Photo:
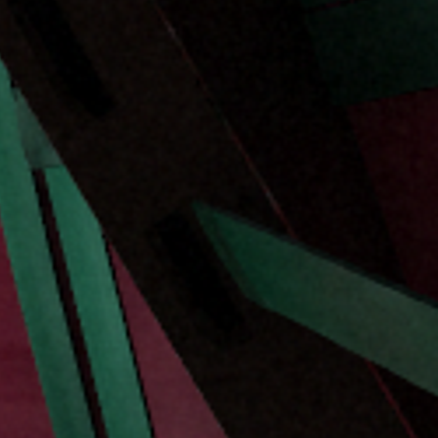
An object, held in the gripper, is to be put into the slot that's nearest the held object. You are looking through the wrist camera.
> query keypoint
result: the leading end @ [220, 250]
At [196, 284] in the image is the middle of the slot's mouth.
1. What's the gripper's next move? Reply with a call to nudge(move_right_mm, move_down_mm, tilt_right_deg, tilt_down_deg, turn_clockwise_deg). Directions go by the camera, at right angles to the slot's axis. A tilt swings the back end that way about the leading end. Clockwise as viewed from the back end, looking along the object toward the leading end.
nudge(-3.3, 5.0, -14, -2, 0)
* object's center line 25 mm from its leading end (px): [265, 271]
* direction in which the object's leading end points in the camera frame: [-0.29, -0.05, 0.96]
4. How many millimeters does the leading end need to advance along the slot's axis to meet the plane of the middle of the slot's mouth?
Unclear when looking along the axis: about 0 to 14 mm. A look from the side would settle it.
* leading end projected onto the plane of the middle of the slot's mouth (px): [220, 249]
